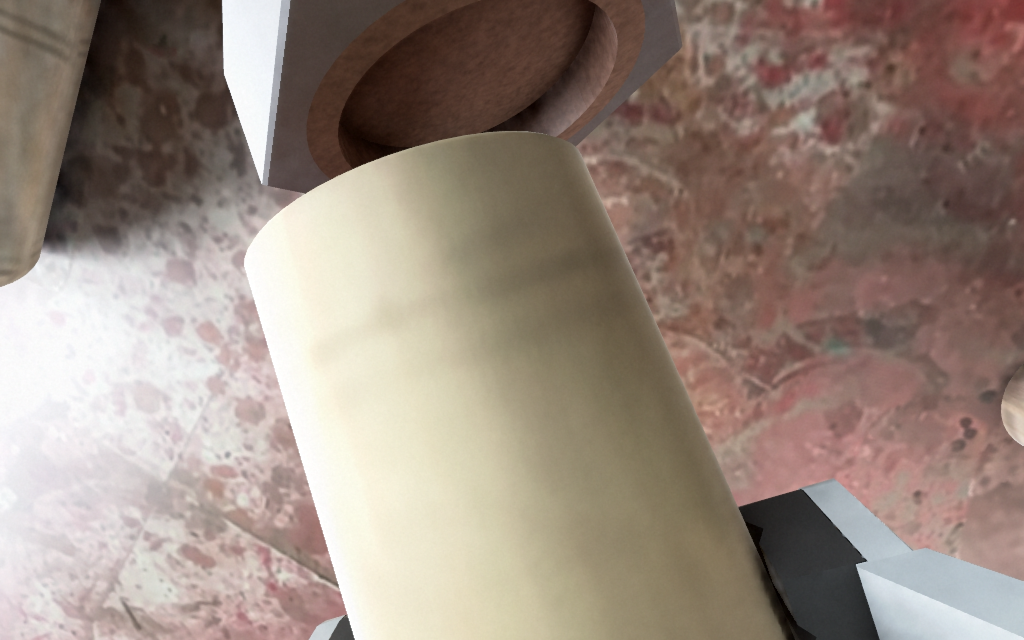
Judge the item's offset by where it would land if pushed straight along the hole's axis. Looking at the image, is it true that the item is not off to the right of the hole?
Yes
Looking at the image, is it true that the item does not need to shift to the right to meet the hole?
No
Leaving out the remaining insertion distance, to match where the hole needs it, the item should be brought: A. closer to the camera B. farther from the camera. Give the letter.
B
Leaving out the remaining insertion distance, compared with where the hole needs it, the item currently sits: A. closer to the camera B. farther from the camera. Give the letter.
A
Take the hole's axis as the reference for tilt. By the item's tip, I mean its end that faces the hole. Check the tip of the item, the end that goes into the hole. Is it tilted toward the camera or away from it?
Toward the camera
